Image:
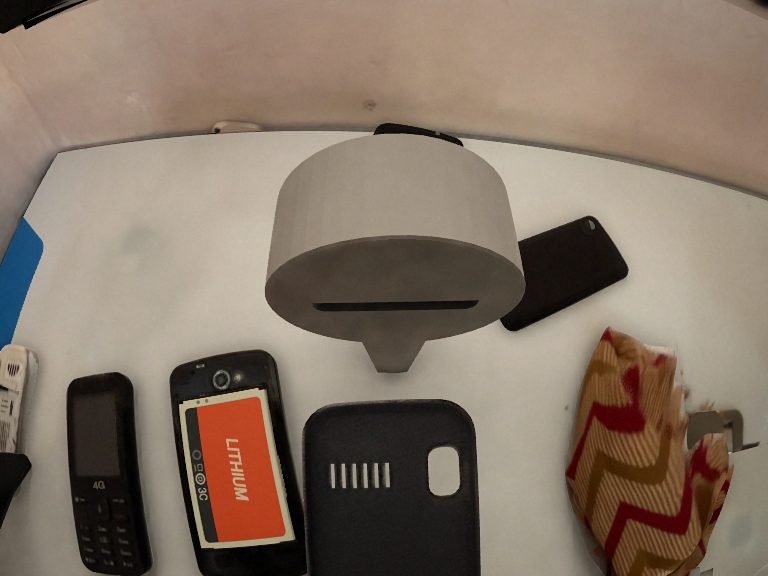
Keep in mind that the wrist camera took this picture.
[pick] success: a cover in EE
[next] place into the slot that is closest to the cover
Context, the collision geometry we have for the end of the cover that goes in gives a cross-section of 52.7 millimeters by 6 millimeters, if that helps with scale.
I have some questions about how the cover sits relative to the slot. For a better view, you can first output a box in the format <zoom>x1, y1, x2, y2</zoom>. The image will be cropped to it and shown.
<zoom>200, 196, 580, 576</zoom>
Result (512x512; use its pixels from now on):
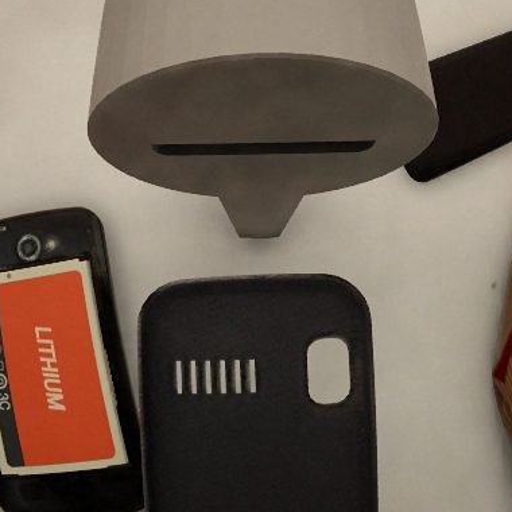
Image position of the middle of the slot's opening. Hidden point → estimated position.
[263, 148]
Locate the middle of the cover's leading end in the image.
[252, 275]
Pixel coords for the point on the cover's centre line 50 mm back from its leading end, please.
[260, 485]
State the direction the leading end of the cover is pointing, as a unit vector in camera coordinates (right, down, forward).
[-0.04, -0.94, 0.34]
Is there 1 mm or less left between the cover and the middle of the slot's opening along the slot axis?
no
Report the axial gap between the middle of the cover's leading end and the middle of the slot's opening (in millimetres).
30 mm
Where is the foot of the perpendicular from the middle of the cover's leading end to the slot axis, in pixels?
[266, 273]
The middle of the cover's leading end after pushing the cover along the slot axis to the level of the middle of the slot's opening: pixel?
[250, 152]
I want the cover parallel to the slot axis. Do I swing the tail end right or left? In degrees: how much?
left, 1°
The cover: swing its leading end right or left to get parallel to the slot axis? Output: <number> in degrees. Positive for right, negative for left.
+1
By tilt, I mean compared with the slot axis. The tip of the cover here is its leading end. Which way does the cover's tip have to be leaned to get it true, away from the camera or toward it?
Away
